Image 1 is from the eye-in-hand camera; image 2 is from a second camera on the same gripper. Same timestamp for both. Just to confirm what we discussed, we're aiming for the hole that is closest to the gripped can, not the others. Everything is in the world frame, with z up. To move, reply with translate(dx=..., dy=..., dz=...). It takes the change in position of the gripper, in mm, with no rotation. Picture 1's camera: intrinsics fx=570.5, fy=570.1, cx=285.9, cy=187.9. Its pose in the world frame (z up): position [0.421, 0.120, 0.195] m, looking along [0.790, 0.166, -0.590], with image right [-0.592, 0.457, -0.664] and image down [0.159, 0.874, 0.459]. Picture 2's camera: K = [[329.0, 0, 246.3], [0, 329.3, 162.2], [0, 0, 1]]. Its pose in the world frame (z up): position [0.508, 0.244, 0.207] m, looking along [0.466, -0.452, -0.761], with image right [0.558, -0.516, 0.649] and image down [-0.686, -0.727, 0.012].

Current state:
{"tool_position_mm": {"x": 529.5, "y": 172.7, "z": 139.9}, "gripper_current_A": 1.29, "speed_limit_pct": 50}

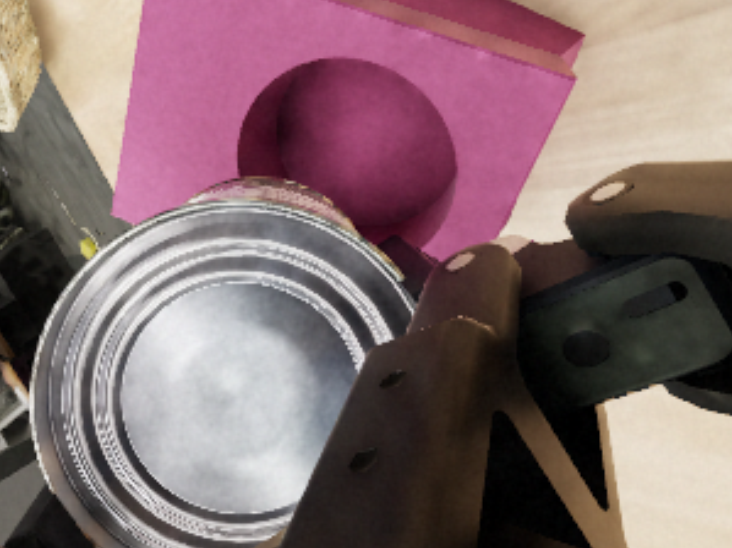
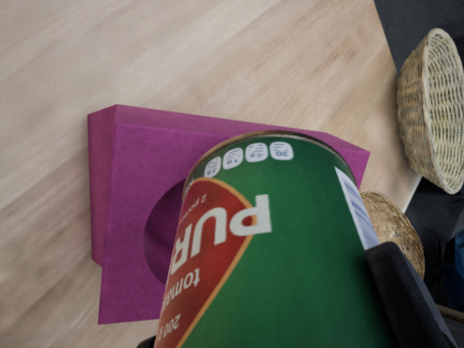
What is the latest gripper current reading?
1.29 A
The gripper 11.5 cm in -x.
translate(dx=-115.0, dy=0.0, dz=0.0)
